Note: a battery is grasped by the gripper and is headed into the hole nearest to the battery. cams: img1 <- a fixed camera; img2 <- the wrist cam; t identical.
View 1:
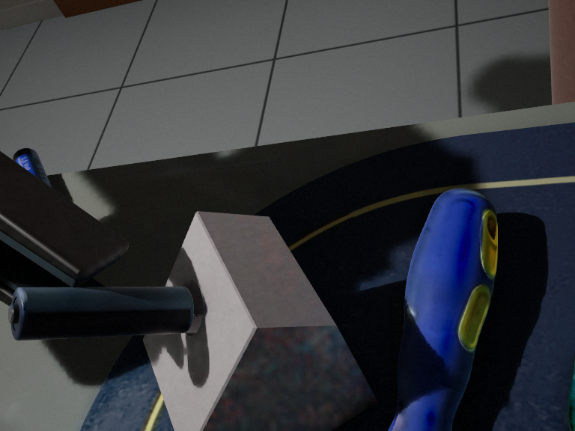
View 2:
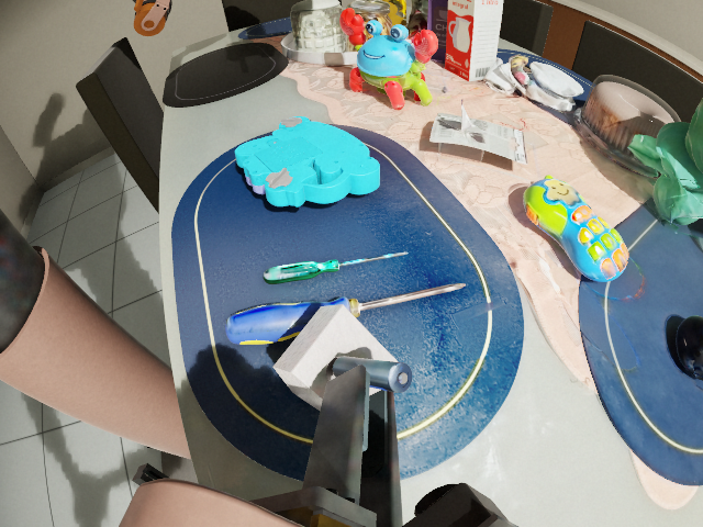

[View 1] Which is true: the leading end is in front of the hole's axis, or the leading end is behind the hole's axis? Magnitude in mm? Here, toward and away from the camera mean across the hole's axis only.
2.1 mm in front
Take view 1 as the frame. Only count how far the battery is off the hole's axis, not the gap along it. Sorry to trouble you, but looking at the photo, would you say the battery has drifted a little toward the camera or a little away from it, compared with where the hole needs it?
toward
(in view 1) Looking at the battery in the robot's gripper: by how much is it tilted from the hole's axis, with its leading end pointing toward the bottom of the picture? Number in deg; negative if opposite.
-1
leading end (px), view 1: [184, 309]
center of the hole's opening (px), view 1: [190, 307]
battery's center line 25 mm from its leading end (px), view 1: [104, 311]
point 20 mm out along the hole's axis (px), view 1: [128, 308]
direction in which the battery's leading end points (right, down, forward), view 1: [0.82, 0.06, 0.56]
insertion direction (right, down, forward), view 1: [0.83, 0.07, 0.56]
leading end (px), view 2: [342, 368]
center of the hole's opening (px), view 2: [339, 371]
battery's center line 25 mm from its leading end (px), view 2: [369, 372]
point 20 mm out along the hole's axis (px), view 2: [359, 375]
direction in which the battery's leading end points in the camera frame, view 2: [-0.55, 0.16, 0.82]
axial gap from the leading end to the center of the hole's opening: 2.8 mm
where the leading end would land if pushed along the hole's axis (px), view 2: [340, 367]
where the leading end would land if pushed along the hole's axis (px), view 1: [193, 309]
